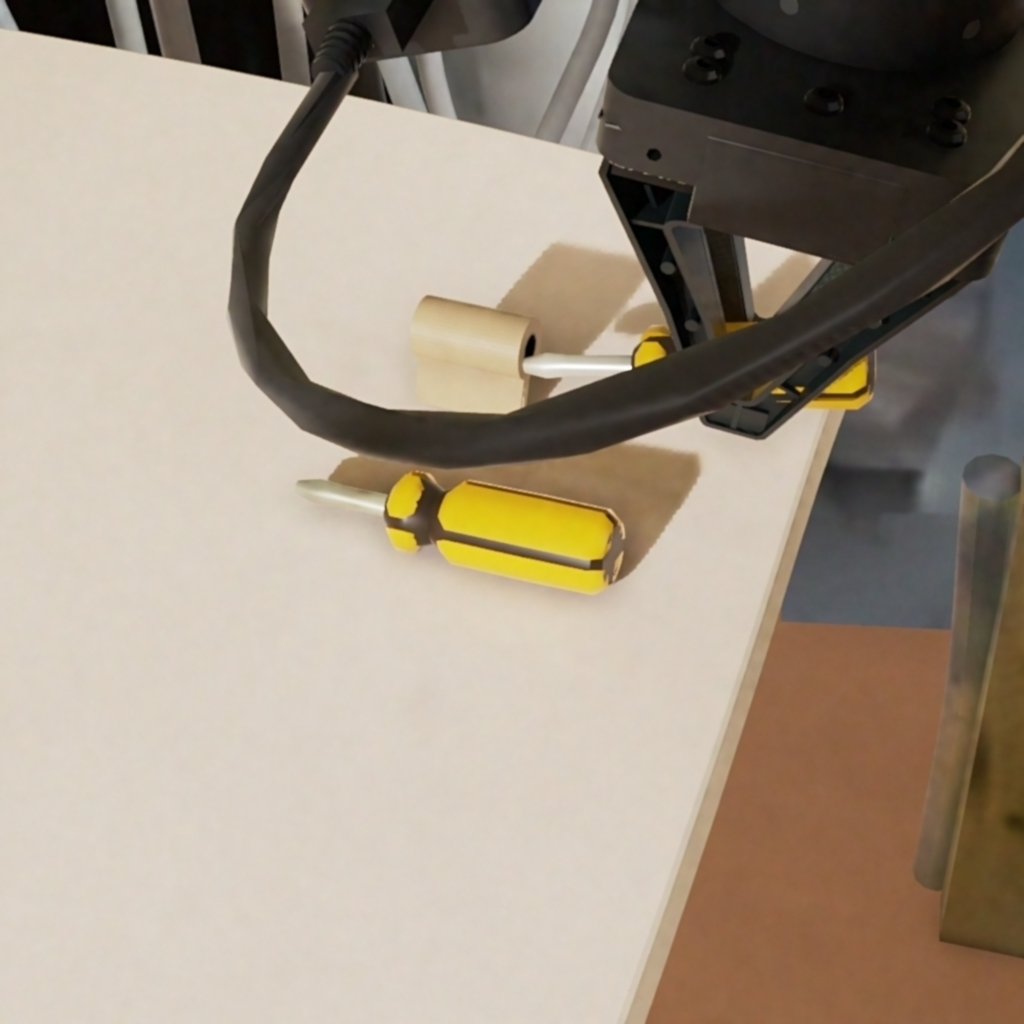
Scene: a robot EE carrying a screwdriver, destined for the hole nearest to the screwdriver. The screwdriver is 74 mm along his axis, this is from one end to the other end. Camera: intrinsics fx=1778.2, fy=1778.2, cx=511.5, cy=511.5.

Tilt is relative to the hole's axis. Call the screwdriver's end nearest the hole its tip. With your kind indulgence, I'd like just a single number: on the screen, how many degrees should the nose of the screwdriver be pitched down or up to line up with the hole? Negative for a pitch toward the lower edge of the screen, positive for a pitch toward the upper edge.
+11.8°

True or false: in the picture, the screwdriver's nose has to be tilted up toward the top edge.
True

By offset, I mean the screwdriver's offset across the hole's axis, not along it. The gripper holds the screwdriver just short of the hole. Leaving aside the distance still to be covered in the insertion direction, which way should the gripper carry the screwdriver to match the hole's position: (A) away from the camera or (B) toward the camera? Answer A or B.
A

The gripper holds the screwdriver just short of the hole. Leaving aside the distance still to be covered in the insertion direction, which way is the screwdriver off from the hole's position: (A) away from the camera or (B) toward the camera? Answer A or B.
B

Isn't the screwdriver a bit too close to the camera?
Yes

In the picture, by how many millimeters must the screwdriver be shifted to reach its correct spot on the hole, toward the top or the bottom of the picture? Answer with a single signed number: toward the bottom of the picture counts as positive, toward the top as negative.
-4 mm
